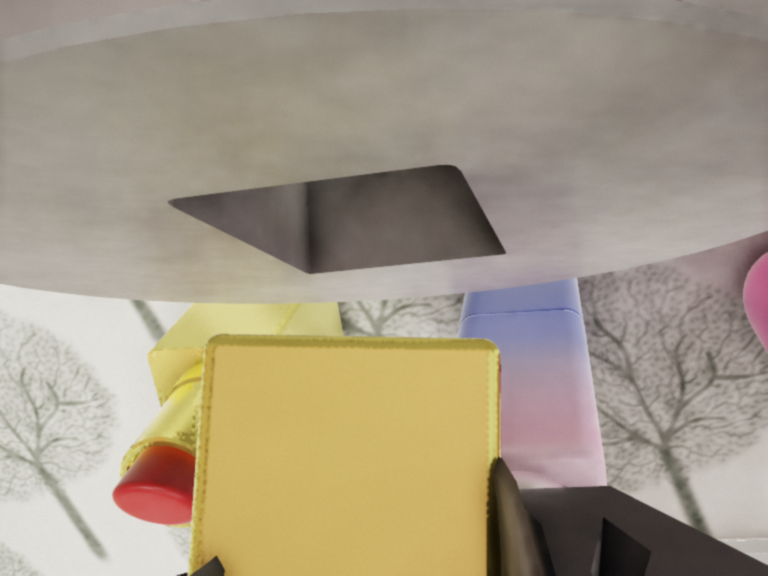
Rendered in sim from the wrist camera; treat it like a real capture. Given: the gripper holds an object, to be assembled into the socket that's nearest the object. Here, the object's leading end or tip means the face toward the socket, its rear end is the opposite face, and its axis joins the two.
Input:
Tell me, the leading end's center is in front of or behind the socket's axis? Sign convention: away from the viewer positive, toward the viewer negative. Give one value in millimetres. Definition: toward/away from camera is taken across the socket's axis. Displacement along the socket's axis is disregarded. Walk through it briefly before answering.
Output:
Leading end at (363, 364), socket at (364, 232)
Gap along the axis ≈ 12.1 mm
Pushed straight in, it lands at (356, 232)
Its miss has a component of 0.1 px away from the viewer
Scale that way ≈ 2.46 px/mm
Offset = 0.1 / 2.46 = 0.0 mm
Final answer: 0.0
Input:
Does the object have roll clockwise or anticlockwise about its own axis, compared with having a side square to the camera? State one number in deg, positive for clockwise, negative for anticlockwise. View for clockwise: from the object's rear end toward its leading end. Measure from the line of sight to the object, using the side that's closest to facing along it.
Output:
-3
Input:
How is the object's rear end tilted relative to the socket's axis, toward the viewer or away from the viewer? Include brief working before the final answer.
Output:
If it were straight, the object would be seen about 86° from end-on
It's seen about 82° from end-on
Its rear end leans 86 - 82 = 4° toward the viewer, so its leading end points away from the viewer
Final answer: toward
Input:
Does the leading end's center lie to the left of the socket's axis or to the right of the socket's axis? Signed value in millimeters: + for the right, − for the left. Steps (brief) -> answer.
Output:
Leading end at (363, 364), socket at (364, 232)
Gap along the axis ≈ 12.1 mm
Pushed straight in, it lands at (356, 232)
Its miss has a component of 7.9 px to the left
Scale that way ≈ 10.91 px/mm
Offset = 7.9 / 10.91 = 0.7 mm
Final answer: -0.7
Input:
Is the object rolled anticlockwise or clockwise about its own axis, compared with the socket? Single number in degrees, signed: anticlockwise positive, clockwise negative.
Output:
-12
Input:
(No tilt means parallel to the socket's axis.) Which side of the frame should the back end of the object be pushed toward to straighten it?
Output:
Right
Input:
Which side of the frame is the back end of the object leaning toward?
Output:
Left
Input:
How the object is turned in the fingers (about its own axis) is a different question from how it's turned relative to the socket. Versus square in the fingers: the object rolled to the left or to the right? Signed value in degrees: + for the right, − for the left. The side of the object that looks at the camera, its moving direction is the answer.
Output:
-2
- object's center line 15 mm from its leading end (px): (358, 538)
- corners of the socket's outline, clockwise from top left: (160, 200), (456, 162), (507, 254), (308, 274)
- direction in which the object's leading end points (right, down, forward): [0.02, -0.97, 0.22]
